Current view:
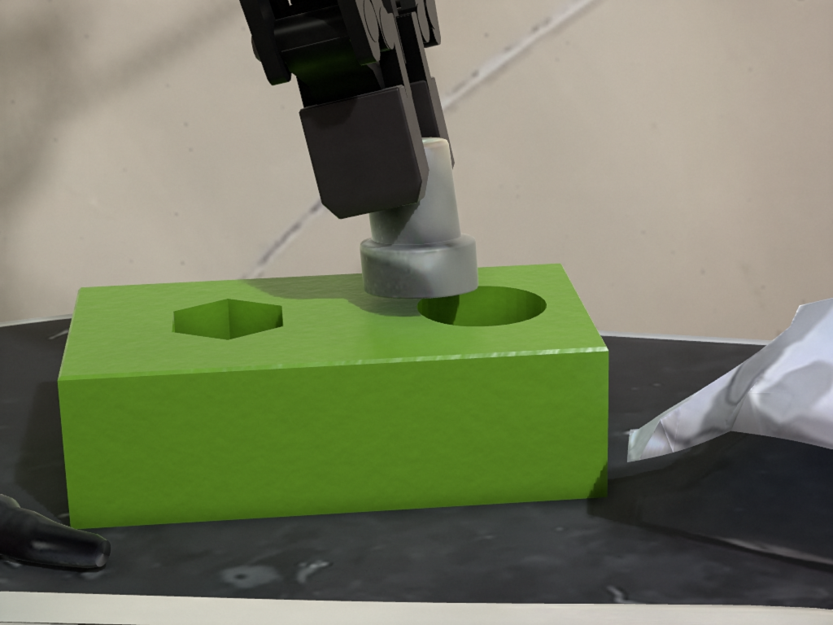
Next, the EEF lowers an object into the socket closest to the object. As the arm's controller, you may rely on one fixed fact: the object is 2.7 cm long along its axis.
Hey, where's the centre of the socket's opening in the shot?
(481, 305)

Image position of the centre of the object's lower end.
(421, 289)

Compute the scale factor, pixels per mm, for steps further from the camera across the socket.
1.8

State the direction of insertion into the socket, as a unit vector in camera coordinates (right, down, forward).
[0.02, 0.94, 0.33]

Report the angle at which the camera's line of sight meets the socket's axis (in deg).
71°

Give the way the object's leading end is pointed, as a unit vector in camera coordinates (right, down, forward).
[0.04, 0.98, 0.18]

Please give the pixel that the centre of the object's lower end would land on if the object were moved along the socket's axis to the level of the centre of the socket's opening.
(421, 304)

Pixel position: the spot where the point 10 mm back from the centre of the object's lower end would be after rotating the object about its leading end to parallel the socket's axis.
(419, 235)

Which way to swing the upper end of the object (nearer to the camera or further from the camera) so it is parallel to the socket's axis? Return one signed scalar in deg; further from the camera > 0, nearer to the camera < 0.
-8

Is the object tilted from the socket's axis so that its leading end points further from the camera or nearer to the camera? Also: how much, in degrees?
nearer, 8°

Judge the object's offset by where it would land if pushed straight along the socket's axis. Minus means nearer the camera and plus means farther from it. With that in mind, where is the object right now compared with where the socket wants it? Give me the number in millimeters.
+1.2 mm
